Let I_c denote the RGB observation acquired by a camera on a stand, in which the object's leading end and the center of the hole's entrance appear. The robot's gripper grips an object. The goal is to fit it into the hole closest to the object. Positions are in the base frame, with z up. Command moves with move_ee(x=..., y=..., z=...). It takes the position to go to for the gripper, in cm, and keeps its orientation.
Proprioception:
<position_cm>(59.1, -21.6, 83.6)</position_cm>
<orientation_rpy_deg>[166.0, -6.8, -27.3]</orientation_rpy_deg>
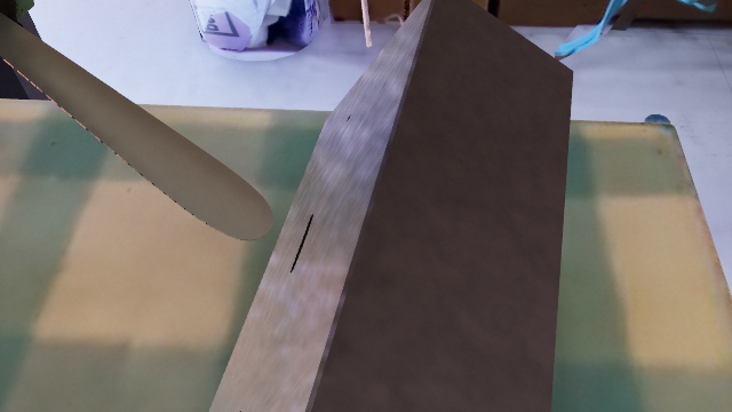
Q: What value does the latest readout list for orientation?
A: [166.0, -6.8, -27.3]
